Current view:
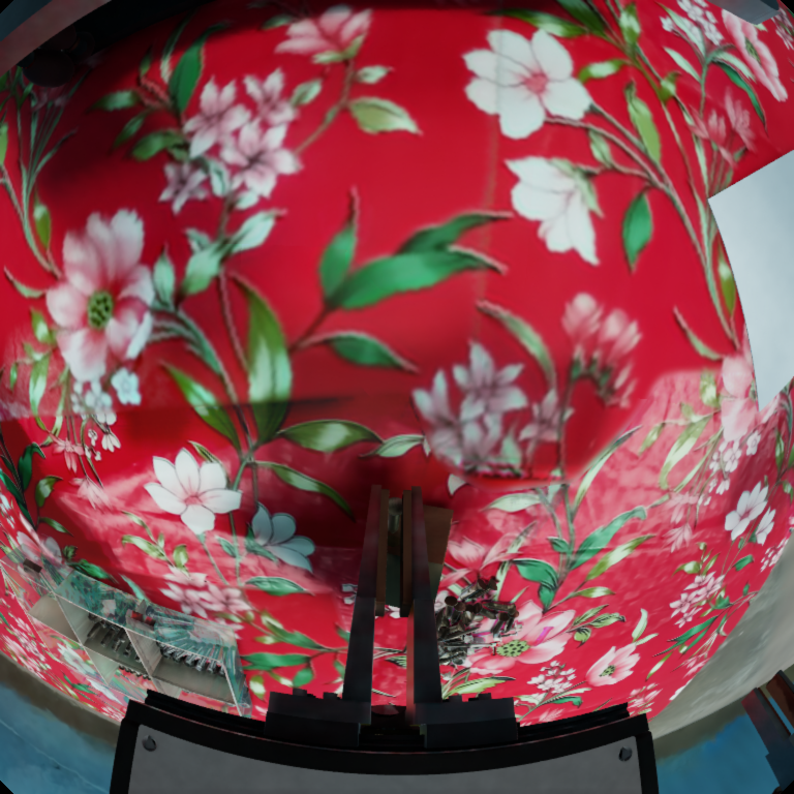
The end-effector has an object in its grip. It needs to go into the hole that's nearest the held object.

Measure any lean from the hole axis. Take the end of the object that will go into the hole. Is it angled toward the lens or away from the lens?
Away from the lens
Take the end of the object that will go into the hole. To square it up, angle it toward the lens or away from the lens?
Toward the lens
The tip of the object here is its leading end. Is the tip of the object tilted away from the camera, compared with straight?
Yes
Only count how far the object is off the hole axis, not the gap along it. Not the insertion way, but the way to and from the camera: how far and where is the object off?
4.8 mm too far from the camera
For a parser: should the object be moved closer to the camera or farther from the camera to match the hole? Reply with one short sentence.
It should be moved closer to the camera.
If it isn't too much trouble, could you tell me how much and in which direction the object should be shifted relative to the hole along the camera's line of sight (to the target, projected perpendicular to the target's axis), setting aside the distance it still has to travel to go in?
4.8 mm toward the camera
